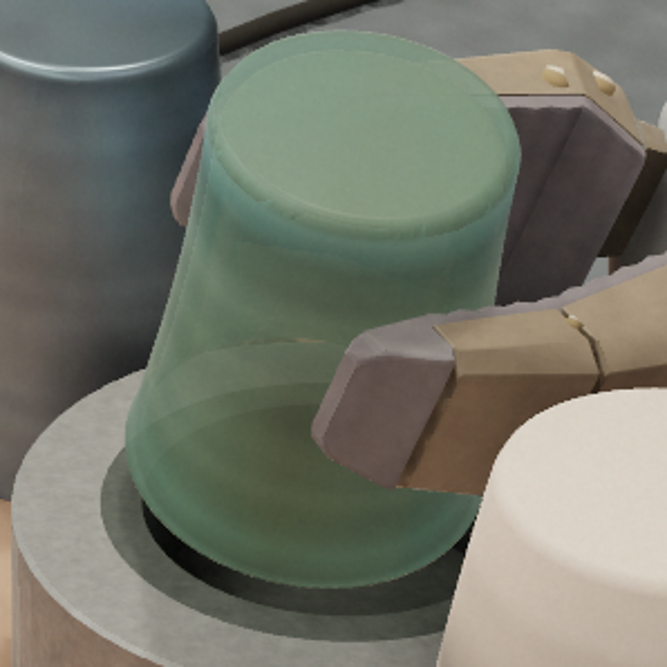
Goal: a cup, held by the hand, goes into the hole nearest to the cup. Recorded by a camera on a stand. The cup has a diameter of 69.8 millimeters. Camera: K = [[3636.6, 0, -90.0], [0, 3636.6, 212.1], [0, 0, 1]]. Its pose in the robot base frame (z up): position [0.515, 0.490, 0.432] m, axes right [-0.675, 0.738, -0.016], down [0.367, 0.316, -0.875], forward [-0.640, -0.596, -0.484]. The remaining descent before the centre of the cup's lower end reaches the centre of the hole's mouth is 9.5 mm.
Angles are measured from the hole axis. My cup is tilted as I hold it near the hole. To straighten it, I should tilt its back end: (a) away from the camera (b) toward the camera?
a
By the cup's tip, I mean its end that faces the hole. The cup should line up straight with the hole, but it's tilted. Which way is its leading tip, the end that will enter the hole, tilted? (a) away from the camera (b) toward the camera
a
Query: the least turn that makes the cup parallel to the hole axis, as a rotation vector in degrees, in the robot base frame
[12, -7, 0]
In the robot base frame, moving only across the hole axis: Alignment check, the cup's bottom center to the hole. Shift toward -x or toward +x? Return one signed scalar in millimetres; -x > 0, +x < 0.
+1.8
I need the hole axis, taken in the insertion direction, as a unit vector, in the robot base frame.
[0.00, 0.00, -1.00]
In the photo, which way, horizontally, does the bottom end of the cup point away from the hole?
Left
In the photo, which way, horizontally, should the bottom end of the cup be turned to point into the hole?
Right
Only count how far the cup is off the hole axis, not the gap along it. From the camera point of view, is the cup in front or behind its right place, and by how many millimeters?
Behind, 2.1 mm
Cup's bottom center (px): [304, 456]
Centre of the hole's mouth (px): [332, 505]
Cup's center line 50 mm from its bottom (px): [339, 266]
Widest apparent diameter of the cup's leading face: 364 px
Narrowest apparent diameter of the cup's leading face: 254 px
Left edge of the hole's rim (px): [142, 495]
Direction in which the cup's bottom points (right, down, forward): [-0.06, 0.74, 0.67]
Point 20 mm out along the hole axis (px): [337, 417]
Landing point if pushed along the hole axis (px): [302, 497]
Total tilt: 14°
